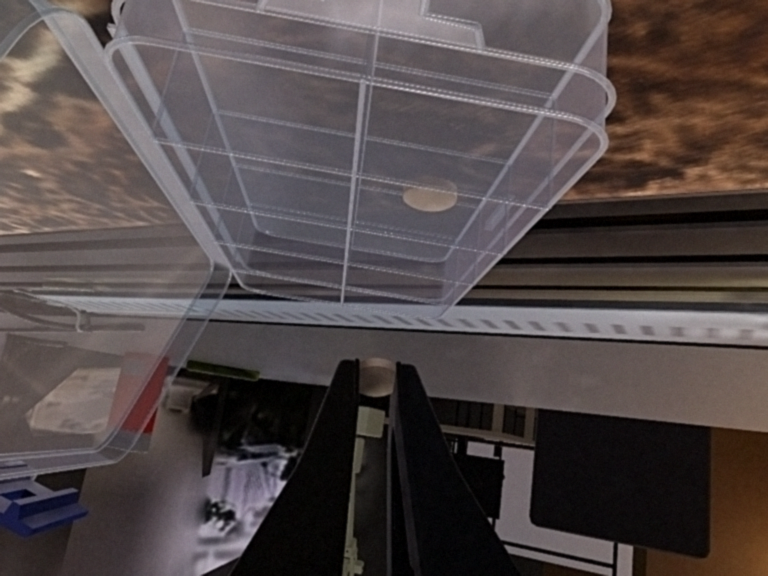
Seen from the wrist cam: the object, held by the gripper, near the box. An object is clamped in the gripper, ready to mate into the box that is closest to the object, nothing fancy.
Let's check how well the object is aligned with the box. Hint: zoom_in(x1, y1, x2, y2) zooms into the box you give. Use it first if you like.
zoom_in(240, 200, 500, 460)
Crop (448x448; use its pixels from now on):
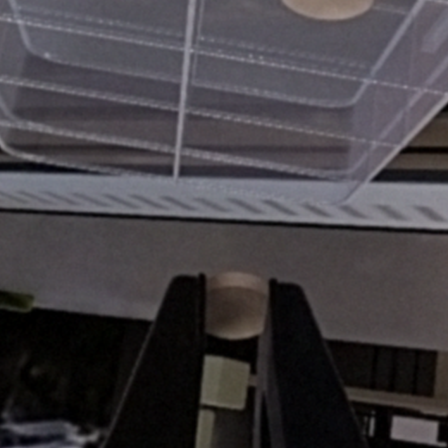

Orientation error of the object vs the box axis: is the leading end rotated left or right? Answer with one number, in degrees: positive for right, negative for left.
-7

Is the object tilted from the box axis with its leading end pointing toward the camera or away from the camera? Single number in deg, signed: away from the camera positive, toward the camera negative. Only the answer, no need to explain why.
33

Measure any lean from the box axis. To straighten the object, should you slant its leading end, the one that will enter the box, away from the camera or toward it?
toward

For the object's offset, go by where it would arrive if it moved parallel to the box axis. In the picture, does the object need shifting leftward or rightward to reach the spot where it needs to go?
It needs shifting rightward.

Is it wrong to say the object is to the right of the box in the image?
Yes

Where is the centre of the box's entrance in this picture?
(282,148)

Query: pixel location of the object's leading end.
(234,292)

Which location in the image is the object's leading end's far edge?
(233,317)

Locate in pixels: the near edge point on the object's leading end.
(234,265)

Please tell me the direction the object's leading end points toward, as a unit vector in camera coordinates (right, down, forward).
[0.00, -0.69, 0.72]

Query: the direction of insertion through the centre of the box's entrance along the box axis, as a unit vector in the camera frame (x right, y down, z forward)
[0.14, -0.96, 0.24]

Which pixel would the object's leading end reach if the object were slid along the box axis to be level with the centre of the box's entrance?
(255,145)

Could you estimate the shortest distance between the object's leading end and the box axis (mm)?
4
